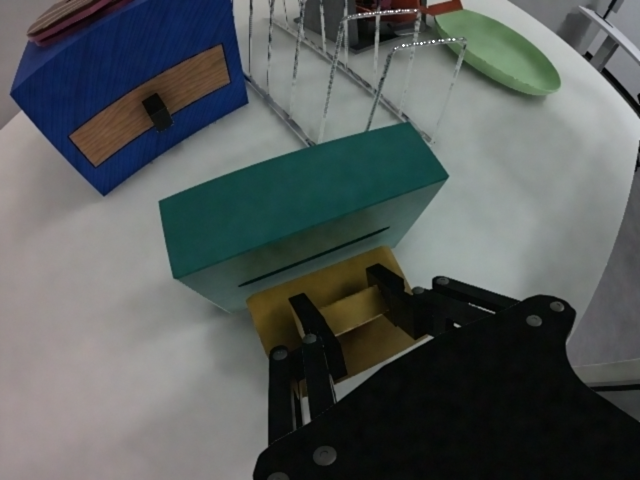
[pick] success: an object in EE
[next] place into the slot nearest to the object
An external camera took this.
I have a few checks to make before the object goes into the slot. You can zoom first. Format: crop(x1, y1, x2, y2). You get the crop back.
crop(180, 150, 470, 440)
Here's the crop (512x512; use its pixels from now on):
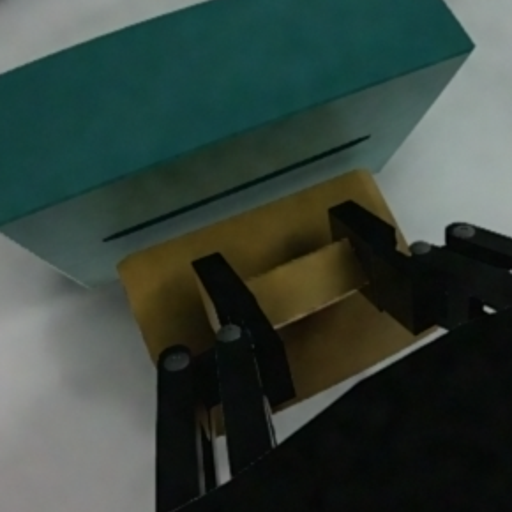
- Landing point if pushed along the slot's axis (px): (241, 197)
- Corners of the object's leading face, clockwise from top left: (114, 259), (367, 164), (362, 169), (116, 263)
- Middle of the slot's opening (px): (243, 187)
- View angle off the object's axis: 75°
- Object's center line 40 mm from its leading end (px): (314, 358)
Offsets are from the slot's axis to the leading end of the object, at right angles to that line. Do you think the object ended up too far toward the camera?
No
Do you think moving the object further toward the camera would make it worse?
No
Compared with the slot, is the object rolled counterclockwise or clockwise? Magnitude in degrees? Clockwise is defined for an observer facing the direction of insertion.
Clockwise, 4°
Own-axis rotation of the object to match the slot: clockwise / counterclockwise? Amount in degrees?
Counterclockwise, 4°
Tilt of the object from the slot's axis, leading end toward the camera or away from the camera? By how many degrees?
Away, 1°
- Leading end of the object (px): (248, 212)
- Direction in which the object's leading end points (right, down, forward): [-0.40, -0.85, 0.34]
